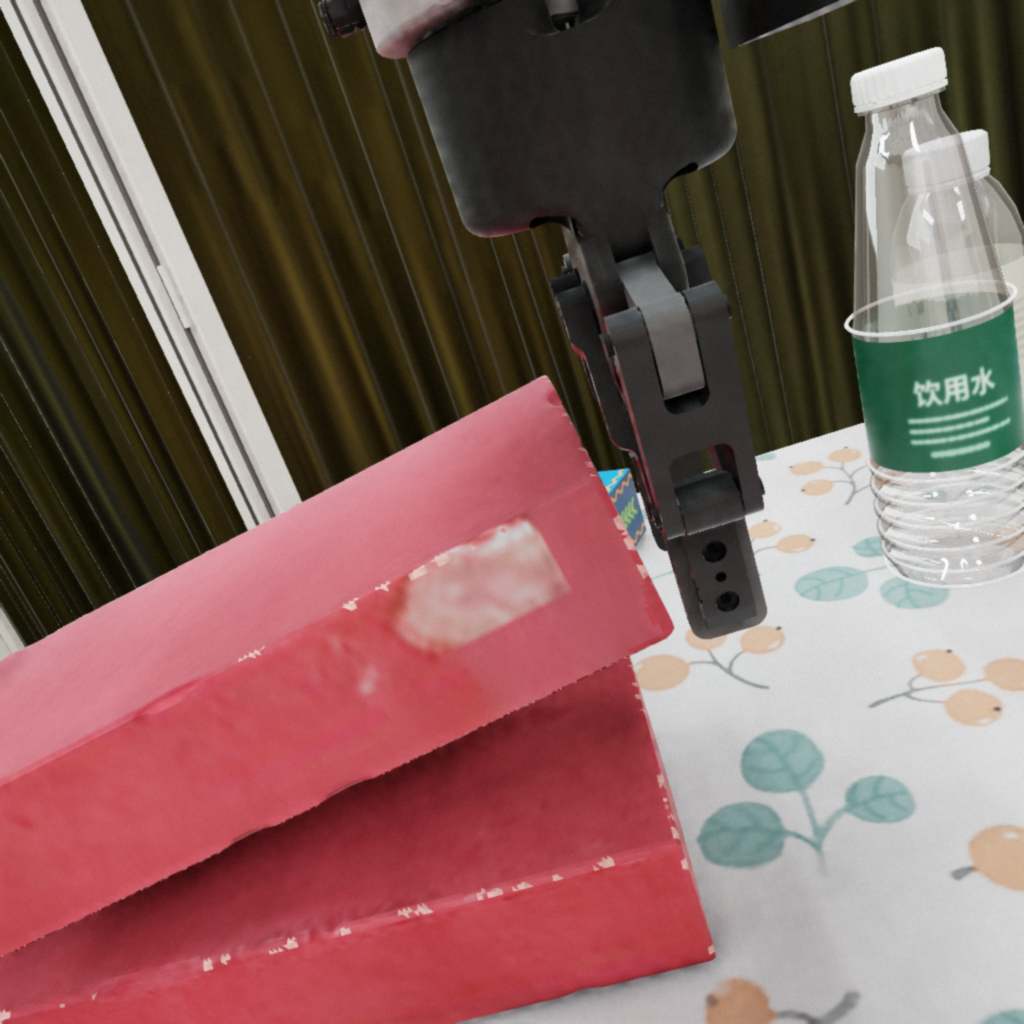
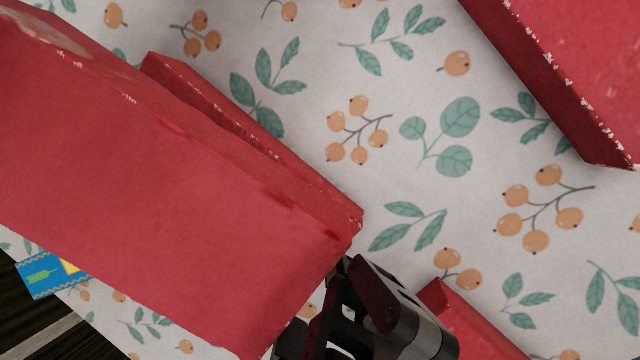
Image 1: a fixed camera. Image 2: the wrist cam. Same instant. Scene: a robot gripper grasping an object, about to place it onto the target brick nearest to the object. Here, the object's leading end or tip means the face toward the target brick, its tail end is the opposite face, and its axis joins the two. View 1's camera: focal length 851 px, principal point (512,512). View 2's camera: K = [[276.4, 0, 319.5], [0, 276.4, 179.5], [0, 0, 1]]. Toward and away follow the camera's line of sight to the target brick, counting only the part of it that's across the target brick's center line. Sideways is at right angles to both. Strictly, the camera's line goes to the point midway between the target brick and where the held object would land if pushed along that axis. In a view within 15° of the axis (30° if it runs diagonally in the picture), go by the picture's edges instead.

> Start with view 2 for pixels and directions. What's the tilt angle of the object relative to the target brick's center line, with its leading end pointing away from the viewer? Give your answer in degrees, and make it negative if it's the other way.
6

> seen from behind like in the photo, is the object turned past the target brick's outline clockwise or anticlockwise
anticlockwise

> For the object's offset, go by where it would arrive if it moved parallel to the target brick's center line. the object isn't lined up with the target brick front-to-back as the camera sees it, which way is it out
back, away from the camera

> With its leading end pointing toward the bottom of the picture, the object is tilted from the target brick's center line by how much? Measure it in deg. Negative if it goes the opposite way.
-7

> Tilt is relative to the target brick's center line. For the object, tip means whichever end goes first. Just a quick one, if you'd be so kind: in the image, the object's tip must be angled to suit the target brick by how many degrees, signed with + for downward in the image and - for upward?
+7°
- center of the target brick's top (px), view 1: (323,808)
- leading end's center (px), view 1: (309,705)
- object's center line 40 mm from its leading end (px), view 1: (240,611)
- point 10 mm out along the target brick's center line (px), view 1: (312,787)
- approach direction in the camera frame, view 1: [0.30, 0.88, 0.36]
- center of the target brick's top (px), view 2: (218,186)
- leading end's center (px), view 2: (173,182)
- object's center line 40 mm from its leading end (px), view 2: (136,201)
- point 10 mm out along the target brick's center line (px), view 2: (211,189)
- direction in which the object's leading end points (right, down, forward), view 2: [0.06, -0.27, 0.96]
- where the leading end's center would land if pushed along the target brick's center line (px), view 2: (208,173)
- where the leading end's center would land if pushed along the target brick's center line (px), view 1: (358,806)
